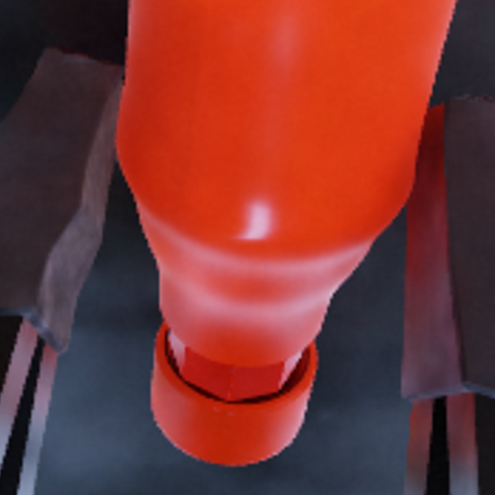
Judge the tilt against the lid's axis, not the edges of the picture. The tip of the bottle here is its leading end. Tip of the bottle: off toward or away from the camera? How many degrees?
Away, 5°
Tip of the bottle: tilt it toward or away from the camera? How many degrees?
Toward, 5°
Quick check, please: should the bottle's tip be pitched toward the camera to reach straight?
Yes
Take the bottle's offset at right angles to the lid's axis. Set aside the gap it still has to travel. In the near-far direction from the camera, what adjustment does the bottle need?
Move it farther from the camera.
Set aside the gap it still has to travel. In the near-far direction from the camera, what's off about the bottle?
It's too near the camera.
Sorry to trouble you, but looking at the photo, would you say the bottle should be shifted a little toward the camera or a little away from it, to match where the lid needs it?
away
